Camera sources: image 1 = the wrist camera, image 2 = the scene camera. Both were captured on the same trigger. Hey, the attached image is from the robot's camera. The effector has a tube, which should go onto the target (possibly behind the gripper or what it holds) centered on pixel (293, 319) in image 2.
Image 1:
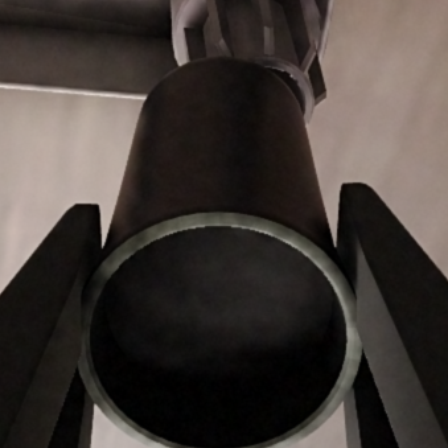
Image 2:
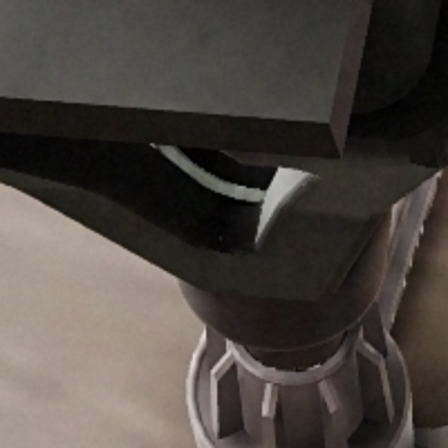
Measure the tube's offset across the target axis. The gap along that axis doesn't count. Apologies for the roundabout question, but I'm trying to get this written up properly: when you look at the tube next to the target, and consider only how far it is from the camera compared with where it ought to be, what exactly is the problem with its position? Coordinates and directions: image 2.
It's too far from the camera
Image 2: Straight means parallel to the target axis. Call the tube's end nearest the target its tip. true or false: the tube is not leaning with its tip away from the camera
true
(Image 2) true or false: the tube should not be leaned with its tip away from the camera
false
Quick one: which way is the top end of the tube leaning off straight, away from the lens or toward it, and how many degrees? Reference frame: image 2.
Away from the lens, 4°
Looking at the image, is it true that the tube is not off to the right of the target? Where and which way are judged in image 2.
Yes
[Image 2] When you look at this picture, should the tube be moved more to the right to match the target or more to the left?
right
